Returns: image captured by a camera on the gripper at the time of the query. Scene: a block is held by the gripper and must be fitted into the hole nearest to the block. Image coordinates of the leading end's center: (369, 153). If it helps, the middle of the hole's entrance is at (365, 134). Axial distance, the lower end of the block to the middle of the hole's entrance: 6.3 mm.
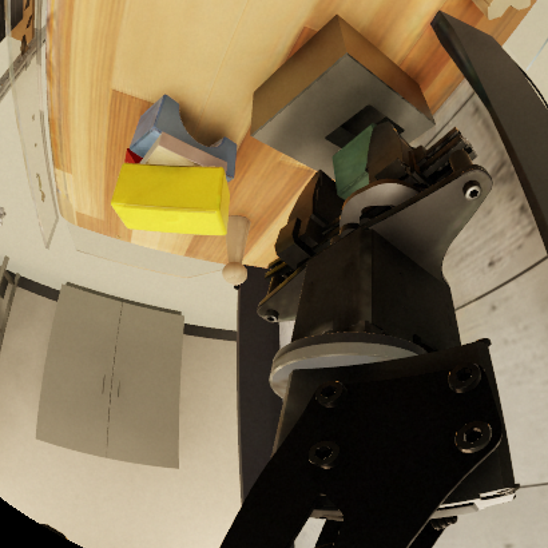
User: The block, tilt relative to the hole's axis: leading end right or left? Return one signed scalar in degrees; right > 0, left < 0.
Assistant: -2

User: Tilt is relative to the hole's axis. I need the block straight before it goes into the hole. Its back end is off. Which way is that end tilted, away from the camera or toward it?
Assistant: Toward the camera.

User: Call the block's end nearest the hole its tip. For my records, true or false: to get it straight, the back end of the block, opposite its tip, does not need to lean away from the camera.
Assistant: False

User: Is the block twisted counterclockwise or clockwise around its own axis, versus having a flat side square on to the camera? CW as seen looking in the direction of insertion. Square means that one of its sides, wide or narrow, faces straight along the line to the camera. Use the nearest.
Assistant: counterclockwise

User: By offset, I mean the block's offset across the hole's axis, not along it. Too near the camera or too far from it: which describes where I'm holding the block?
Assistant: Too far from it.

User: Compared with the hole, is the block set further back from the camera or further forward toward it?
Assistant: Further back

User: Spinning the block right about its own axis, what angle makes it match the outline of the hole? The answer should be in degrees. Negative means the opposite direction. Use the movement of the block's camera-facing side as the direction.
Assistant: -1
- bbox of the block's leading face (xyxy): [330, 120, 407, 181]
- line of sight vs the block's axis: 40 degrees
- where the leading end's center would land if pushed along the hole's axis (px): (367, 144)
